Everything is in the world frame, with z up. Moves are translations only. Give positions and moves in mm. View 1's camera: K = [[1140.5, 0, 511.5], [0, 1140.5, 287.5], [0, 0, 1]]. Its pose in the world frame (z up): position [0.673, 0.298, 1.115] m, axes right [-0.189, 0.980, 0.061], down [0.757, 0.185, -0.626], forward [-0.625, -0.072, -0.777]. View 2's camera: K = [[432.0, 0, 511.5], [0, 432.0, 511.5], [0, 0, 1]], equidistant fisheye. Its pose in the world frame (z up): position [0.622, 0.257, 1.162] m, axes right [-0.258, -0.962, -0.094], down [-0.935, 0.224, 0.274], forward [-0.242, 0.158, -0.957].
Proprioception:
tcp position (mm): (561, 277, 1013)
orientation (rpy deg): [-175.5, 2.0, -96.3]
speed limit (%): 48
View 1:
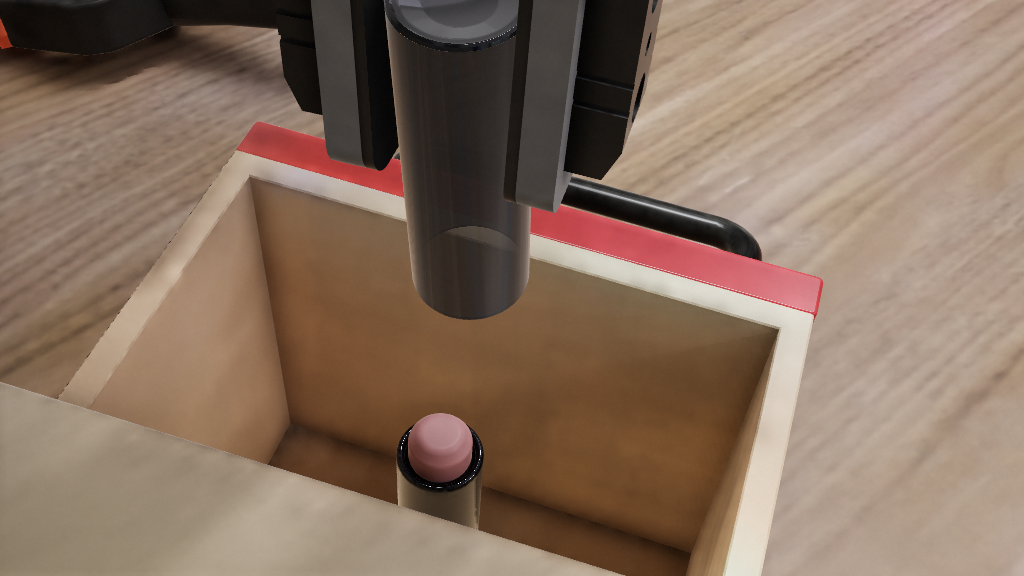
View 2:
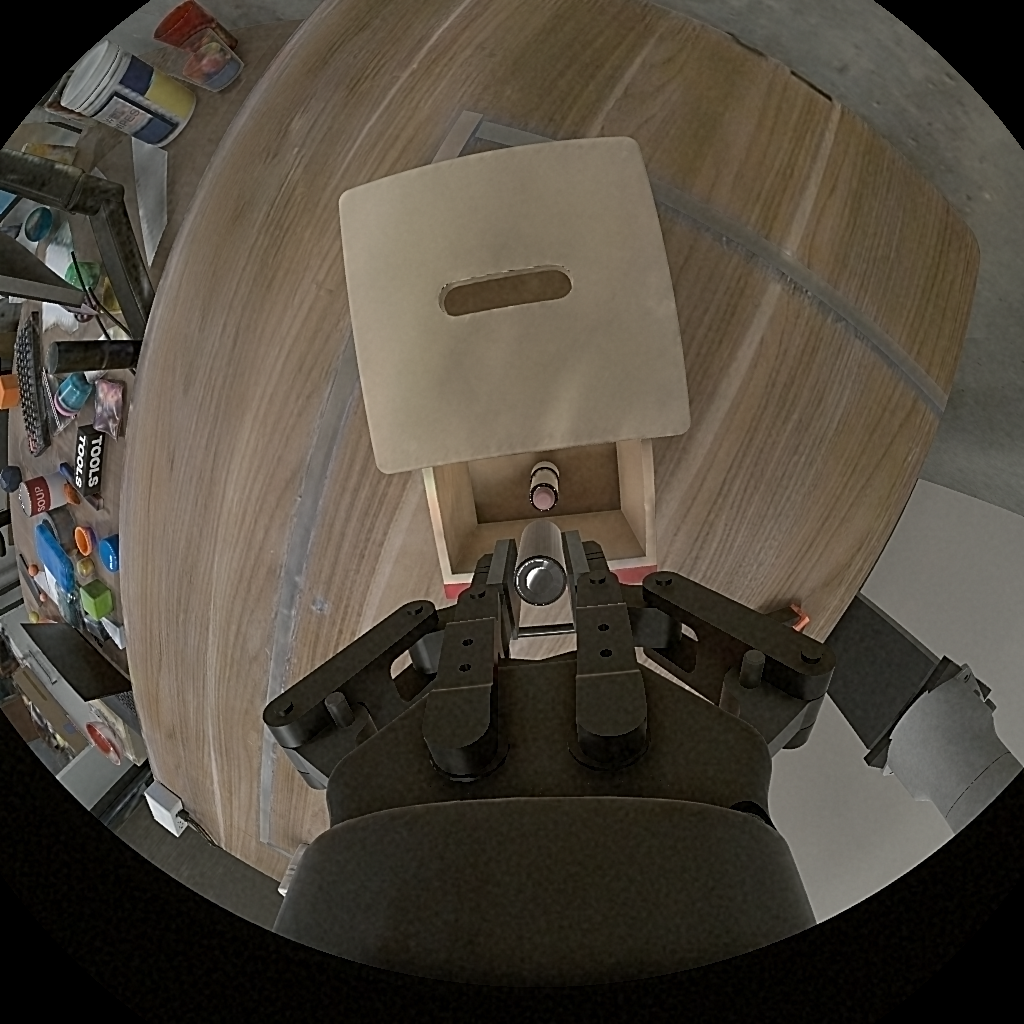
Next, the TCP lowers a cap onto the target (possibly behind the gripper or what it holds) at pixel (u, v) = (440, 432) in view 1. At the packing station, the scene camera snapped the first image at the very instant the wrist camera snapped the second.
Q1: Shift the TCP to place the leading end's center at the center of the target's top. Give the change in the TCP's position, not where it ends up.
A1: (9, -2, -35)

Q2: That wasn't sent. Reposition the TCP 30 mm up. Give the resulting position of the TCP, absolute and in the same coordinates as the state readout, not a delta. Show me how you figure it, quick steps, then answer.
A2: Now at (561, 277, 1013)
Move by (0, 0, 30)
x: 561 + 0 = 561
y: 277 + 0 = 277
z: 1013 + 30 = 1043
Final answer: (561, 277, 1043)
